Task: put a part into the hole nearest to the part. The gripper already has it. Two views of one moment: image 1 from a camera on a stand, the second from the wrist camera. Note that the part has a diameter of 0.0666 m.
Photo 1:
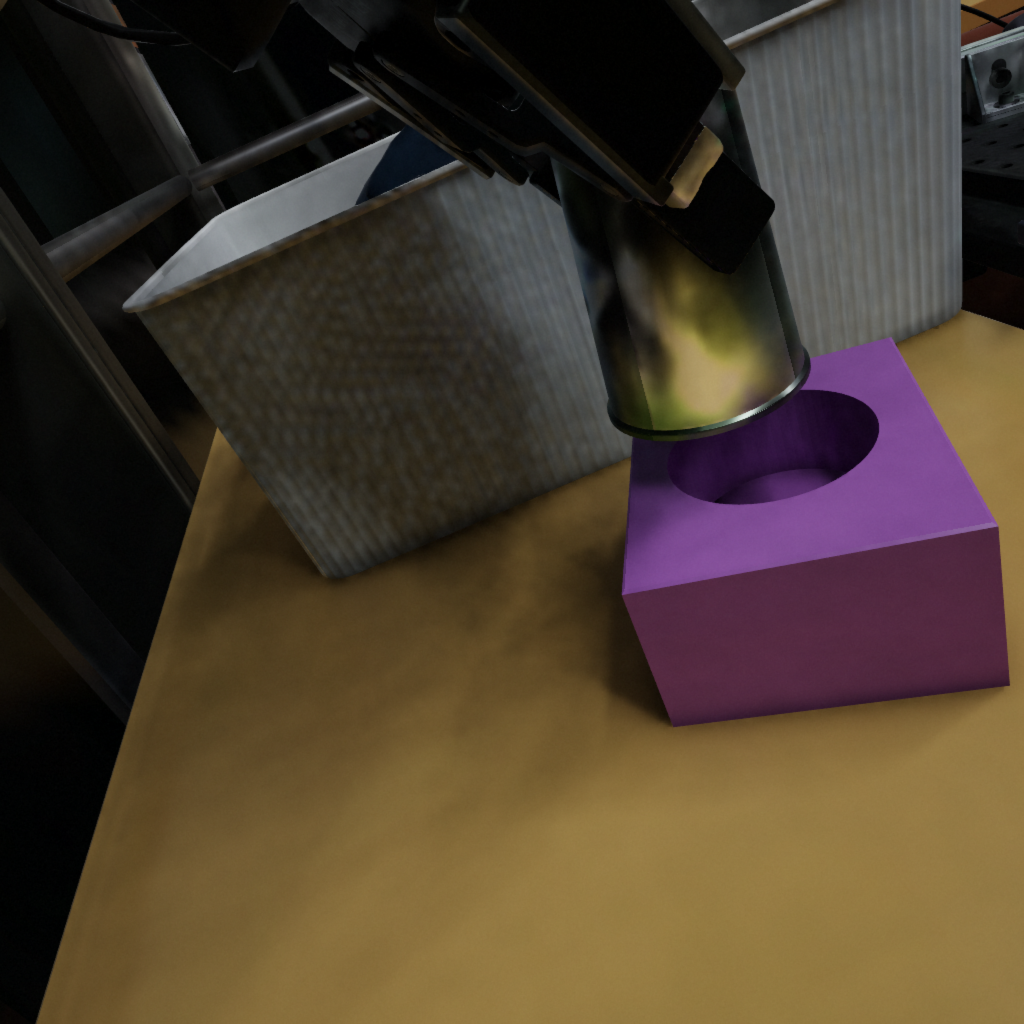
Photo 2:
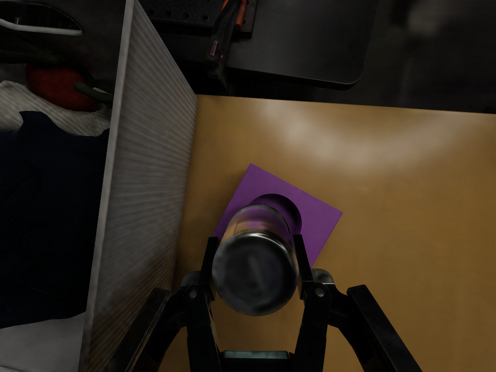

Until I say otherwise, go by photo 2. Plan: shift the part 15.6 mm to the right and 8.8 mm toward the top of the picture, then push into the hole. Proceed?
Yes. It's already straight, so go ahead.
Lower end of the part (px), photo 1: (705, 385)
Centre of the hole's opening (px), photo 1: (767, 442)
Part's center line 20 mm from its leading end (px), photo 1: (691, 331)
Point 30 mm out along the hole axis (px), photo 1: (748, 362)
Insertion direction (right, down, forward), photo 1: [0.36, 0.79, 0.50]
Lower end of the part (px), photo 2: (257, 235)
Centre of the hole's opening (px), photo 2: (271, 223)
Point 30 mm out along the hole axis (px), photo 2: (272, 229)
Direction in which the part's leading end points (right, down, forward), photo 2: [0.06, 0.00, 1.00]
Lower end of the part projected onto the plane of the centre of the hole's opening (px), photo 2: (258, 230)
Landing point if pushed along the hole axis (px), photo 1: (720, 439)

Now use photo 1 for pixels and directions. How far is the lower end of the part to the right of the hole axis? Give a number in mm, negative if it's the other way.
-14.7

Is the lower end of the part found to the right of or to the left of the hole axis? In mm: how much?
14.7 mm left

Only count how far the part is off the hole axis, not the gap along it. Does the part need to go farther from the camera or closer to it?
Closer to the camera, by 10.3 mm.

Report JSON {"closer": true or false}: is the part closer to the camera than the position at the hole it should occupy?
{"closer": false}
